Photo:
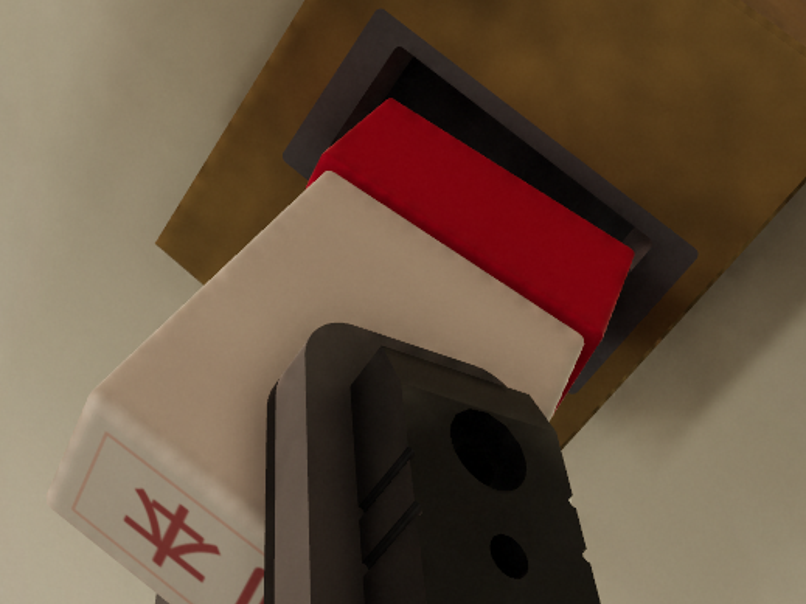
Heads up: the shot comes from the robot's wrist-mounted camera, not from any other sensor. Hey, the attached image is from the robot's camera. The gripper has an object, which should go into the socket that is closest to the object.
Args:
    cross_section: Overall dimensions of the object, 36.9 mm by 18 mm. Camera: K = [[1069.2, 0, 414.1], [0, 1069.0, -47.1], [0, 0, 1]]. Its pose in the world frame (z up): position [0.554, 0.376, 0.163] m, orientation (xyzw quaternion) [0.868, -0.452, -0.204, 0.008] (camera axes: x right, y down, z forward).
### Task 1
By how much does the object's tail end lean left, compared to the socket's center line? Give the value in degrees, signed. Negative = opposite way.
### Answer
1
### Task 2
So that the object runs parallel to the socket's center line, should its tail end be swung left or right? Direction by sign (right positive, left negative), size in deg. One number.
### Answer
1
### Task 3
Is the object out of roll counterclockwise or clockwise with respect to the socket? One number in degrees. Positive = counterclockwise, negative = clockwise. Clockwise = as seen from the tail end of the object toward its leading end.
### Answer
7
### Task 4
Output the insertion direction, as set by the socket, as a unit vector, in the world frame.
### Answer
[0.00, 0.00, -1.00]
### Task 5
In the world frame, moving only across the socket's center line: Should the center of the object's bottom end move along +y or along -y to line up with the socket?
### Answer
+y
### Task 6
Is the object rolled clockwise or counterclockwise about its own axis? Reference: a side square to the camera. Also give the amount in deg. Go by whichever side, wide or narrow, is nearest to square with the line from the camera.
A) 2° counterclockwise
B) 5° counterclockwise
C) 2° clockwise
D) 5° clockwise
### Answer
B
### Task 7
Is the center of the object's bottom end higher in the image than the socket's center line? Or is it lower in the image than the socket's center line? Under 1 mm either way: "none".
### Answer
none
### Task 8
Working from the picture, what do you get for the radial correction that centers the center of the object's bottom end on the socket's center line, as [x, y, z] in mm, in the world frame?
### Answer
[-0.6, 1.9, 0.0]
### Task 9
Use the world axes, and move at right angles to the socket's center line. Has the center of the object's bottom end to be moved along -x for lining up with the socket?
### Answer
yes
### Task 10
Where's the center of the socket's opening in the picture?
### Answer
[476, 202]
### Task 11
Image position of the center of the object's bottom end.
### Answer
[480, 223]
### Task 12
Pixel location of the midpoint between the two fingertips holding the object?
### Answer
[345, 520]
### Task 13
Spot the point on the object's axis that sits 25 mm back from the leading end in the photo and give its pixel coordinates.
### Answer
[410, 320]
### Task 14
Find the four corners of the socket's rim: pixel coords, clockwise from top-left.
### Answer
[397, 43], [655, 242], [554, 359], [316, 165]
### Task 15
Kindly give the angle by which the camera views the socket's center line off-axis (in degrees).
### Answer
30
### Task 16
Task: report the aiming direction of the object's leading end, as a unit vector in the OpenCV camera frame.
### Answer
[0.36, -0.20, 0.91]
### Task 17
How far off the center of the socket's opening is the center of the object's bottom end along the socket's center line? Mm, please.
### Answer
4.8 mm
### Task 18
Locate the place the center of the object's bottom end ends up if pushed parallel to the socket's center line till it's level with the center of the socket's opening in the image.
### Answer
[490, 208]
